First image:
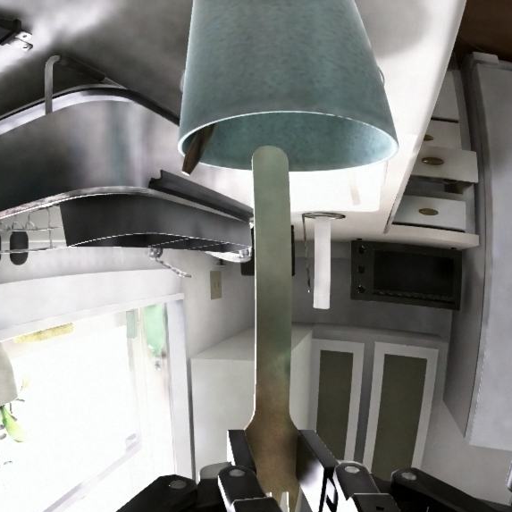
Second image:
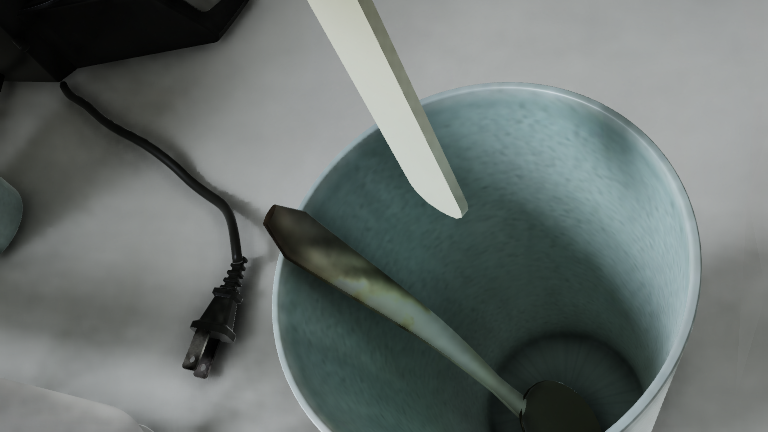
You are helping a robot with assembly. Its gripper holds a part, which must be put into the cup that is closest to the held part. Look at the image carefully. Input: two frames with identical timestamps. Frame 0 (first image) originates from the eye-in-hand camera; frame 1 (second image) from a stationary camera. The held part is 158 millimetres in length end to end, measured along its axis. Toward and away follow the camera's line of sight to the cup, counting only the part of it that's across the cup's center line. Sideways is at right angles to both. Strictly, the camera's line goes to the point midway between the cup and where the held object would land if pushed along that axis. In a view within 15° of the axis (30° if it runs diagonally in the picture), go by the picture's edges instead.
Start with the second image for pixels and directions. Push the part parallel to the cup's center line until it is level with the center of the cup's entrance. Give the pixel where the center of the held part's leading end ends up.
x=448, y=213
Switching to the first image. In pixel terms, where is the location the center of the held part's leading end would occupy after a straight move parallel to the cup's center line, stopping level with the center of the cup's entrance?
x=268, y=142
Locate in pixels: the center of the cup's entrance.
x=288, y=148
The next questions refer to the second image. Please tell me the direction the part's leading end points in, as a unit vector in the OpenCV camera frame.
[0.34, 0.52, 0.79]
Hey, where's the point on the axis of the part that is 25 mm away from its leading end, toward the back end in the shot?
x=409, y=137
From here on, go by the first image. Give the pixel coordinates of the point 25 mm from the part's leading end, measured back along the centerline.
x=271, y=204
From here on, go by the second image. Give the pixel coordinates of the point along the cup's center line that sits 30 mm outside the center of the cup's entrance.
x=415, y=188
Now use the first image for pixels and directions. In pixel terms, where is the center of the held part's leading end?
x=269, y=146
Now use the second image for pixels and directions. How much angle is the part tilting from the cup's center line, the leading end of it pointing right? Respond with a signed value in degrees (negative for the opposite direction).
-3
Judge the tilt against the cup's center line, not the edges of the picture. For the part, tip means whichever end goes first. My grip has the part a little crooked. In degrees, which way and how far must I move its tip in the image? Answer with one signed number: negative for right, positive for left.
-3°
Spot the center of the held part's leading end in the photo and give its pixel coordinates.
x=446, y=208
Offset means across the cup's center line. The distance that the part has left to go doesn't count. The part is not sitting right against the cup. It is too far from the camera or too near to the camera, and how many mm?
Too far from the camera, by 11.5 mm.
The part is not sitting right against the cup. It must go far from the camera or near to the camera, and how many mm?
Near to the camera, by 11.5 mm.
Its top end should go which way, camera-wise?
Toward the camera.
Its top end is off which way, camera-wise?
Away from the camera.
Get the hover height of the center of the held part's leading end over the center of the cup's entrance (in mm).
2.0
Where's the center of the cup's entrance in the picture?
x=463, y=259
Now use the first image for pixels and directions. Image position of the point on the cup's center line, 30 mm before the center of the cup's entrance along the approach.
x=292, y=215
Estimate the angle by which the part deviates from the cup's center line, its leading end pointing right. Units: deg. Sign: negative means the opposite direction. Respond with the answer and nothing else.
0
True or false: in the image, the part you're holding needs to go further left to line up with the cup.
False
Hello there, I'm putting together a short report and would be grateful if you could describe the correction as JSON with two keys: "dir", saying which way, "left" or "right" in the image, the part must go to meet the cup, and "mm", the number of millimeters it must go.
{"dir": "right", "mm": 7.6}
